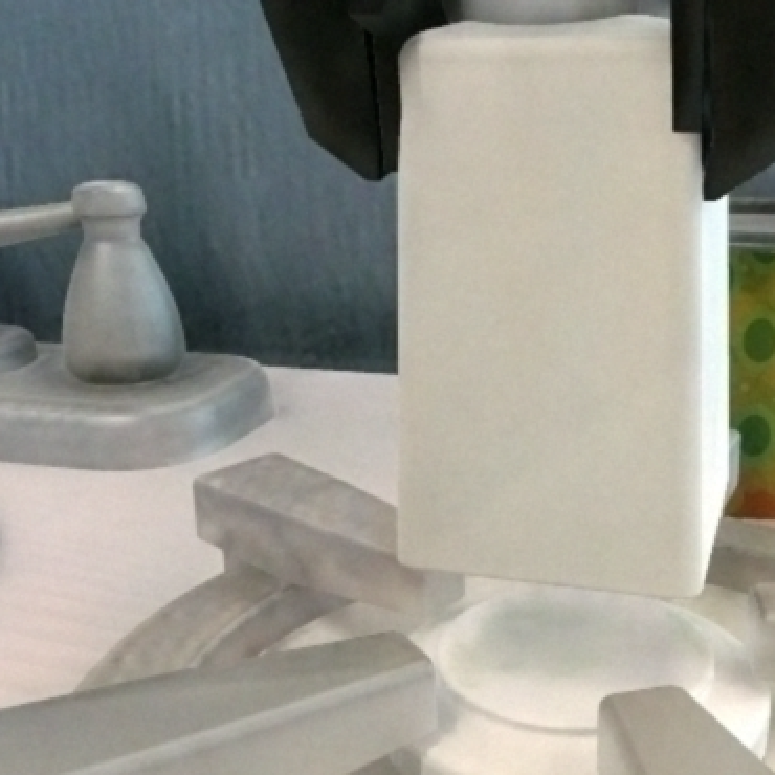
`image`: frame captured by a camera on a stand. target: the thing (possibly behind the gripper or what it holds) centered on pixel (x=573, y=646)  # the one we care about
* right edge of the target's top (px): x=715, y=650
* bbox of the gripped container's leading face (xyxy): [391, 453, 730, 605]
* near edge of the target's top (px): x=572, y=726

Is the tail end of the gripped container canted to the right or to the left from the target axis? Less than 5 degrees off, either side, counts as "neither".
neither
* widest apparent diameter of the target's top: 278 px
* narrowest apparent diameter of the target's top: 140 px
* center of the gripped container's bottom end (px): x=574, y=517
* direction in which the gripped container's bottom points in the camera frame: [0.02, 0.93, 0.36]
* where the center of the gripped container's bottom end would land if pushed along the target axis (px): x=572, y=648

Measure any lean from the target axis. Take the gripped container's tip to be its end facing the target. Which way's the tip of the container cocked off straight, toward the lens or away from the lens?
Away

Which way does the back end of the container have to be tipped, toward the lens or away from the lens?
Away from the lens
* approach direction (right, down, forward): [0.00, 0.95, 0.30]
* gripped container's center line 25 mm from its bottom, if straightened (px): x=577, y=319
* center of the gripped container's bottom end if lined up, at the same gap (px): x=576, y=516
